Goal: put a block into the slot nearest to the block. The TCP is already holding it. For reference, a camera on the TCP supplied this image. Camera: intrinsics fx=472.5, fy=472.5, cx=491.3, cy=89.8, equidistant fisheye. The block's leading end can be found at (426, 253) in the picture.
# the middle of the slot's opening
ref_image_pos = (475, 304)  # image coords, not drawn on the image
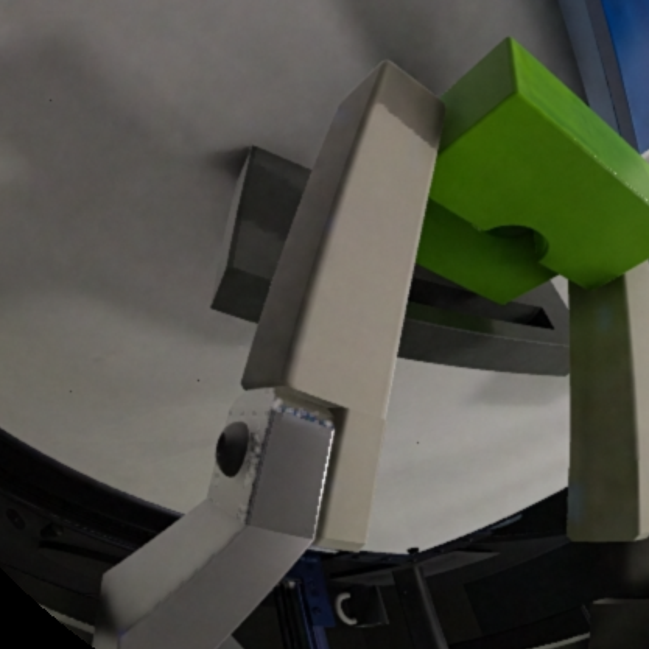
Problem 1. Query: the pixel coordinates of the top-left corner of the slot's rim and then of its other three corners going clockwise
(381, 268), (542, 307), (555, 329), (387, 295)

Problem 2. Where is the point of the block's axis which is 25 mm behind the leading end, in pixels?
(490, 211)

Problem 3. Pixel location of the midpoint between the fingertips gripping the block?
(517, 185)

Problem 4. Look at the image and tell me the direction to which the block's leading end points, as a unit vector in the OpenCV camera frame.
[-0.70, 0.60, 0.38]

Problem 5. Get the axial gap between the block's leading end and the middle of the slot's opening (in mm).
8.3

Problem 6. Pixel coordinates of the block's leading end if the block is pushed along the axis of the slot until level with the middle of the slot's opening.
(412, 274)

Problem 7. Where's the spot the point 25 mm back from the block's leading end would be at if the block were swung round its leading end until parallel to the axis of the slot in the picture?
(474, 184)

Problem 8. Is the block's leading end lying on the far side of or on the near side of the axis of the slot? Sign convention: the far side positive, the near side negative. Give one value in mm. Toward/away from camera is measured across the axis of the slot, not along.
-7.3

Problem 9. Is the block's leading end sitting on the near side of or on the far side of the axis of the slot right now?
near side

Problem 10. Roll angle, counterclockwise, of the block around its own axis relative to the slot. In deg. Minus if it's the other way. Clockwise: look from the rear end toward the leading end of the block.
-6

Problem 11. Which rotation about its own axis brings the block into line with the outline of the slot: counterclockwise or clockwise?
counterclockwise

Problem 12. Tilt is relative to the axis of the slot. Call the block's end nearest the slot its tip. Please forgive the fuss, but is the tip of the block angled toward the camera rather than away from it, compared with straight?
No

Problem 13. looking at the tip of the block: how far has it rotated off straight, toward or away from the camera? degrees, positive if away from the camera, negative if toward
+11°

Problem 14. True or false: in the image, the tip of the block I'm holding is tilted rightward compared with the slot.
False

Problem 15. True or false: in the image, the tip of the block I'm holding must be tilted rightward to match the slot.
True
